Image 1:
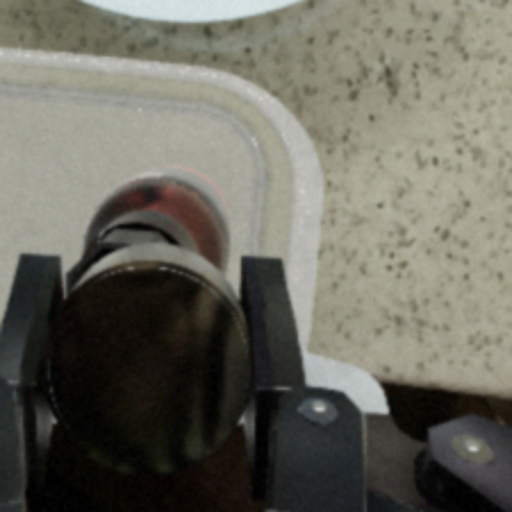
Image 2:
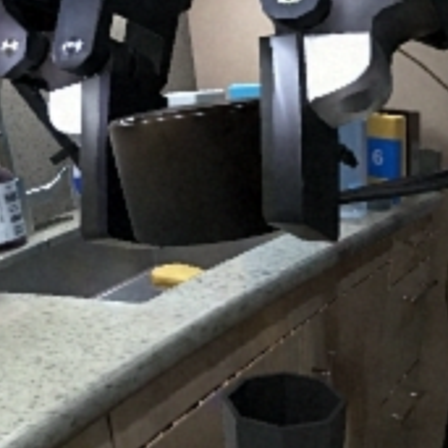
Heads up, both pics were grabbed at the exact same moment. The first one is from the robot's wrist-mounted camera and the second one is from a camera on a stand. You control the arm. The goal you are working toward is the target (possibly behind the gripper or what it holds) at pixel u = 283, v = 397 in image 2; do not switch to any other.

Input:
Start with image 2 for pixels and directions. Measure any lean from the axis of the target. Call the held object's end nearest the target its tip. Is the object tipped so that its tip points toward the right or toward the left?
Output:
Its tip points toward the right.
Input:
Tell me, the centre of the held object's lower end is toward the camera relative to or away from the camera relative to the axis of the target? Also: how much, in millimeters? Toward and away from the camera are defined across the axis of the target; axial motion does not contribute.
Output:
away, 2.1 mm
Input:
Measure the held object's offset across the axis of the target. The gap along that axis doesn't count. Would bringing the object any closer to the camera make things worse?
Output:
No
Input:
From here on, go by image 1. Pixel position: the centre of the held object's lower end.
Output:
x=153, y=335
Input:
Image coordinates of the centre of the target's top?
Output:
x=122, y=301
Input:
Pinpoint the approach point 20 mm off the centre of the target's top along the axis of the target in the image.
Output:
x=108, y=322
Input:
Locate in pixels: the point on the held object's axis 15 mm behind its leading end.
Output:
x=150, y=354
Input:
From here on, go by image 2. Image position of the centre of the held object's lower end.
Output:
x=219, y=224
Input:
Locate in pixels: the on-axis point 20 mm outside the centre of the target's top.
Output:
x=282, y=317
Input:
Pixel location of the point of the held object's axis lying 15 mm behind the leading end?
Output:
x=205, y=155
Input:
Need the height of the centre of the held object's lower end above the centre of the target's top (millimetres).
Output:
40.9 mm
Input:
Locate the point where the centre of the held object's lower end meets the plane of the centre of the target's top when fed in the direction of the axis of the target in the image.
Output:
x=231, y=394
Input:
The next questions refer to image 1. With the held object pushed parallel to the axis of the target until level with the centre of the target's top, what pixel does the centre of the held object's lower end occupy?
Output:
x=172, y=289
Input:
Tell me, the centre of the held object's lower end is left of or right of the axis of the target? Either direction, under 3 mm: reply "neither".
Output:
right
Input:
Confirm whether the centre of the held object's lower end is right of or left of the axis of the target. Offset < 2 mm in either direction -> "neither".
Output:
right
